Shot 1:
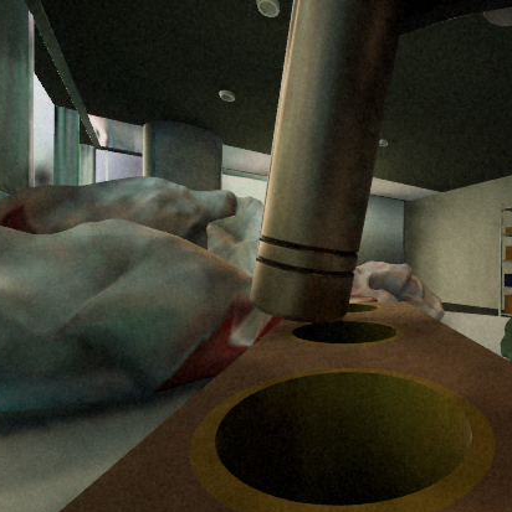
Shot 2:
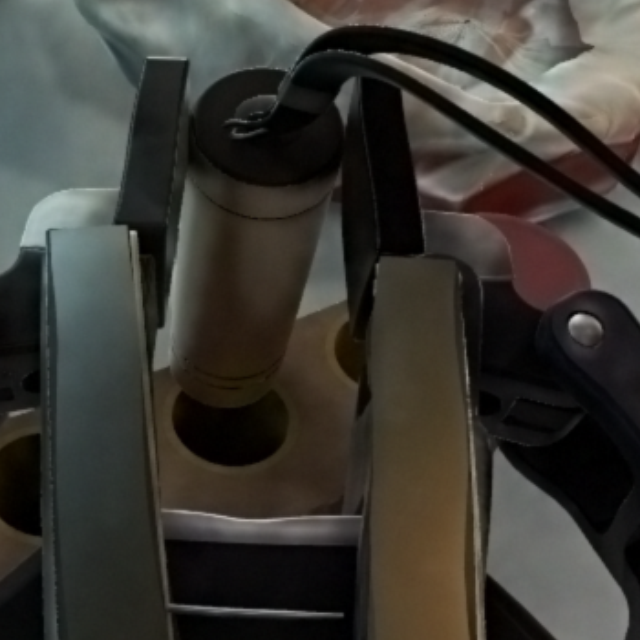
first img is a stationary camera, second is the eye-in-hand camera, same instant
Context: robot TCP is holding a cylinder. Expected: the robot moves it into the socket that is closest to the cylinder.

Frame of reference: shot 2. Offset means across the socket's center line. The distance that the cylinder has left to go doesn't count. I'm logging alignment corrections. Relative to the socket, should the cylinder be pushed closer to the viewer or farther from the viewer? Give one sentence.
It should be pushed closer to the viewer.
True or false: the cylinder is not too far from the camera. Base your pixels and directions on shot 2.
False
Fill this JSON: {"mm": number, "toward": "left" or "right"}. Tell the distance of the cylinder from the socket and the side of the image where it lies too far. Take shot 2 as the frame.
{"mm": 4, "toward": "left"}
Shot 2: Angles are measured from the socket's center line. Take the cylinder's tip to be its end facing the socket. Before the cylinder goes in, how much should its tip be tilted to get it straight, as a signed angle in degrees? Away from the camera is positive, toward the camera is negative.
-12°
